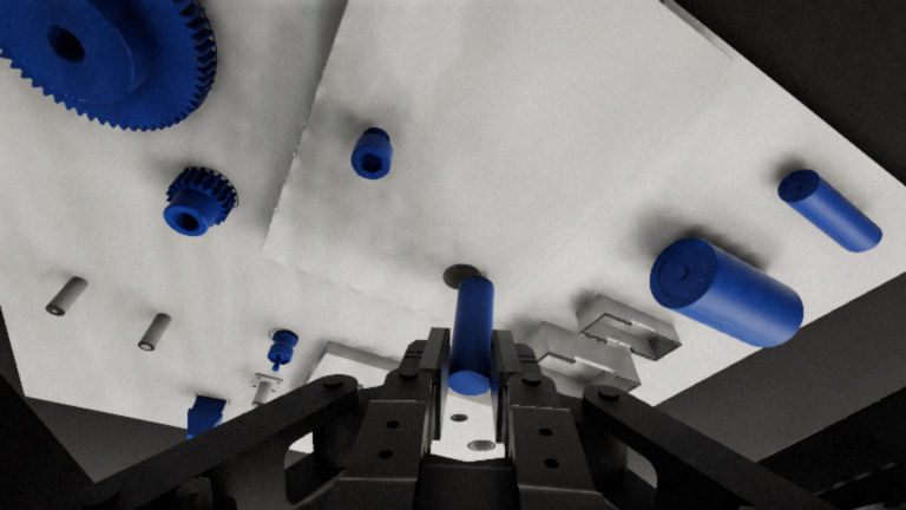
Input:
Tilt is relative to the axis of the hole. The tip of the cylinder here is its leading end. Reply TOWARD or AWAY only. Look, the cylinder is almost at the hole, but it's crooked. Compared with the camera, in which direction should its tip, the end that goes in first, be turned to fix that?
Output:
TOWARD
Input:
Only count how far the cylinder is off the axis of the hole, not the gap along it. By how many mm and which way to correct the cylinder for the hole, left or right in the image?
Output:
6.3 mm left
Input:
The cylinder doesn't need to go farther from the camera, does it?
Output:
No, it doesn't.
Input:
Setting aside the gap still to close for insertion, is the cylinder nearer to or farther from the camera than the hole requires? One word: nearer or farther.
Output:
farther
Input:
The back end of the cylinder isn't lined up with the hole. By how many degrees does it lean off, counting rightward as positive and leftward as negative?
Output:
-5.4°
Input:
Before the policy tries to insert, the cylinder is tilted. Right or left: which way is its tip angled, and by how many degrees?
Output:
Right, 5.4 degrees
